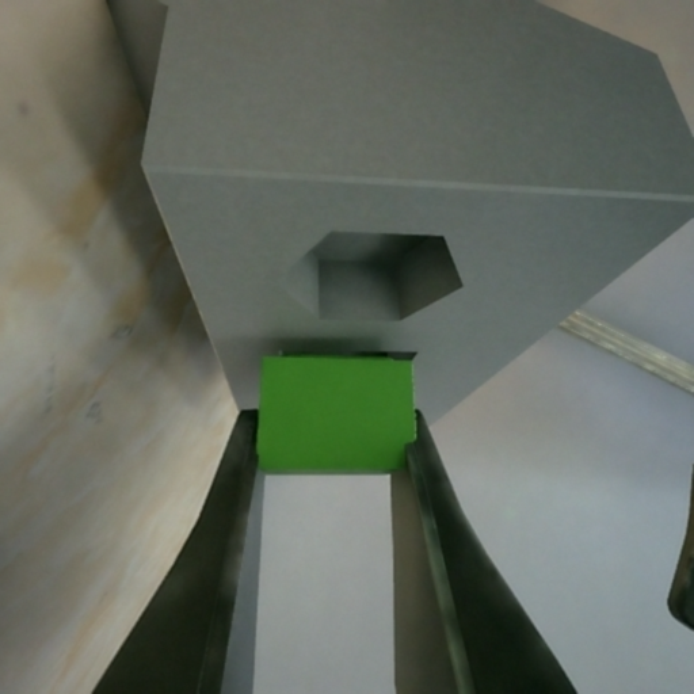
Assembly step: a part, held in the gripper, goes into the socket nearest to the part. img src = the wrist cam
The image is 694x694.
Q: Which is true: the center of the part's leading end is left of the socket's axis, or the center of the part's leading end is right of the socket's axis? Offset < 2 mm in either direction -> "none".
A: Left
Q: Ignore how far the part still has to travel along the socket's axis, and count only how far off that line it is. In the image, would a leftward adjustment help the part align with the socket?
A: No
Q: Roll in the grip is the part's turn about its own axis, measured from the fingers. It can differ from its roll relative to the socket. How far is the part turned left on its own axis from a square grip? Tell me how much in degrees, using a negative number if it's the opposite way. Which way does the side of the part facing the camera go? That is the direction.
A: -1
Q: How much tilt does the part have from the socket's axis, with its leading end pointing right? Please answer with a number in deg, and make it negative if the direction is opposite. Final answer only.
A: 2
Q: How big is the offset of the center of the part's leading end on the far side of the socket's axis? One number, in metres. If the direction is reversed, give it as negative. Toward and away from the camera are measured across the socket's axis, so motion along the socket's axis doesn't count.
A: -0.013
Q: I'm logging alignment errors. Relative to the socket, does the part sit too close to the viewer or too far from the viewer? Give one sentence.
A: It sits too close to the viewer.
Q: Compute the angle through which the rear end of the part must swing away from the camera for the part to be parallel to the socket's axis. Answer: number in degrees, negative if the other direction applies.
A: -5
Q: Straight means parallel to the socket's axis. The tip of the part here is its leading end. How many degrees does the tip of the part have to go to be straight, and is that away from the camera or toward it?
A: 5°, away from the camera
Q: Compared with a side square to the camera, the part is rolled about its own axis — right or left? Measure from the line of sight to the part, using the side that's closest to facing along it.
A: Right
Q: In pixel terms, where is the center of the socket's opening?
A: (342, 374)
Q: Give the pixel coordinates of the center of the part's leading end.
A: (332, 370)
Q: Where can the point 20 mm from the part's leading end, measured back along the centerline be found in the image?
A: (331, 455)
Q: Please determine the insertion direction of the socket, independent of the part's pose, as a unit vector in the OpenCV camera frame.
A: [-0.04, -0.92, 0.38]
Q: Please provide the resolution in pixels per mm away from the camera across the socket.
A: 1.2
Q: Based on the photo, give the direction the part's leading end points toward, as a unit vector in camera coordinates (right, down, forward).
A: [0.00, -0.95, 0.30]
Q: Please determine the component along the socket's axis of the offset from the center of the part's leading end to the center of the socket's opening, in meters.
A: 0.003 m
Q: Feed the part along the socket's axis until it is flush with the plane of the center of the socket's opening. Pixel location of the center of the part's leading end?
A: (331, 357)
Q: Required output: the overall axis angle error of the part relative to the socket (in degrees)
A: 5 degrees
